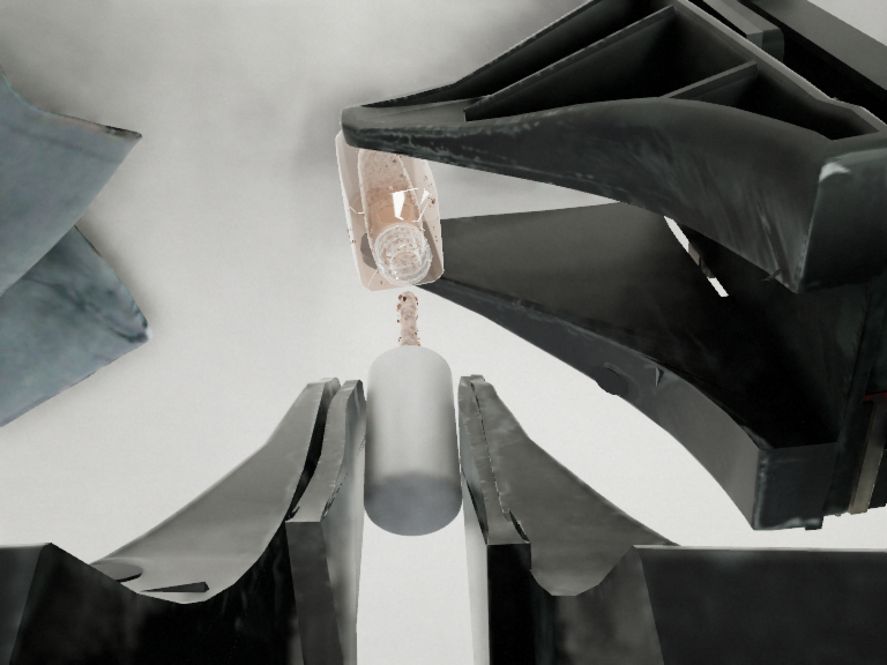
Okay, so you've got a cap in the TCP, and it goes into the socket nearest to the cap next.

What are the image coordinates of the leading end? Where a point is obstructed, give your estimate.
[407, 297]

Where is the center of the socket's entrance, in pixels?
[405, 265]

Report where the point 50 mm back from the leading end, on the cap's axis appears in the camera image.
[412, 486]

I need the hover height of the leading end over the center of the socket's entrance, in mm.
13.8 mm

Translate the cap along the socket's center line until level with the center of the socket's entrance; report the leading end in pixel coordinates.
[398, 263]

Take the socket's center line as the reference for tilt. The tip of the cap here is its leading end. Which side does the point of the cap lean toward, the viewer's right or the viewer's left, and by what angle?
The viewer's right, 7°

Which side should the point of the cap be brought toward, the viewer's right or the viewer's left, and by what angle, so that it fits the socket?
The viewer's left, 7°

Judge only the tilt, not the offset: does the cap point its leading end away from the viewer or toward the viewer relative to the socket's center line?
toward

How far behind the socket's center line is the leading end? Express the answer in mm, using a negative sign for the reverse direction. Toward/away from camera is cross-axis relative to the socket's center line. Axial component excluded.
-0.8

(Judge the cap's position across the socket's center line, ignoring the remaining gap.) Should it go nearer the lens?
No

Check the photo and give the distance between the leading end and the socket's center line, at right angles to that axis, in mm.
1.6 mm
